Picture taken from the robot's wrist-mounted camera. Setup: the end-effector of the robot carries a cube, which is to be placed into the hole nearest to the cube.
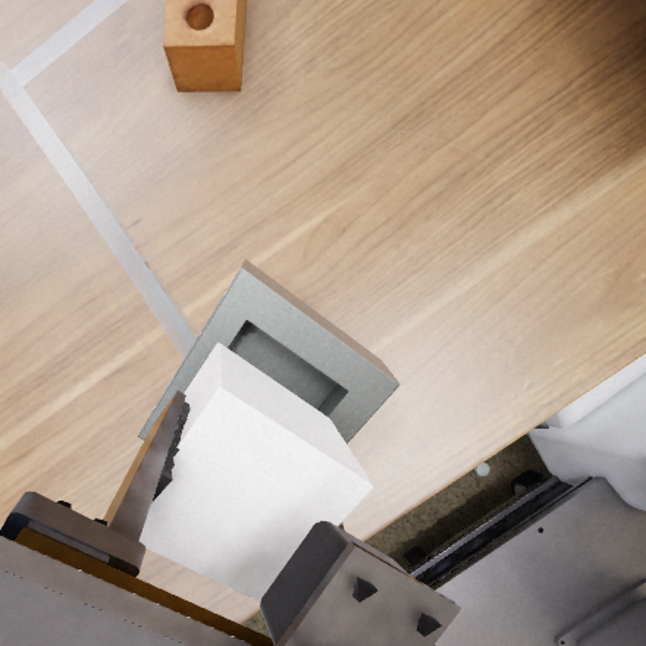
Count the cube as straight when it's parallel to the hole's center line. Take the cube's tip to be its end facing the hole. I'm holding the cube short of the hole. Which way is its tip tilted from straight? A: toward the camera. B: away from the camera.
B
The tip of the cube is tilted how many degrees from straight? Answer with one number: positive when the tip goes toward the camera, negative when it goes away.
-3°
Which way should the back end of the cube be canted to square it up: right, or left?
It should be canted left.
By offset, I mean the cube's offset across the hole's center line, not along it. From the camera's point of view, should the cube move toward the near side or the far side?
Toward the near side.
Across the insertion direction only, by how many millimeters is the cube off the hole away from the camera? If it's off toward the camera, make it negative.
+3.9 mm
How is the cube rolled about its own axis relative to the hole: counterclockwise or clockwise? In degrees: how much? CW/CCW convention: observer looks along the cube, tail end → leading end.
Clockwise, 1°
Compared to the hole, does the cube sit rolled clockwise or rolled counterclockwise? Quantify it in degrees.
Clockwise, 1°
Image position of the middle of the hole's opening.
[263, 405]
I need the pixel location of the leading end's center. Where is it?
[237, 436]
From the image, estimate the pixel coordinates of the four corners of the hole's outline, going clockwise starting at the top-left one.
[246, 319], [349, 391], [277, 477], [180, 419]
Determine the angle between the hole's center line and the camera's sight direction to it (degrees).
23°
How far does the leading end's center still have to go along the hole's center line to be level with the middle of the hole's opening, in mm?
31.6 mm
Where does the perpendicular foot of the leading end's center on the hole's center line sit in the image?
[262, 431]
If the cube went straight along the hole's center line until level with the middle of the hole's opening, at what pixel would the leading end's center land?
[240, 410]
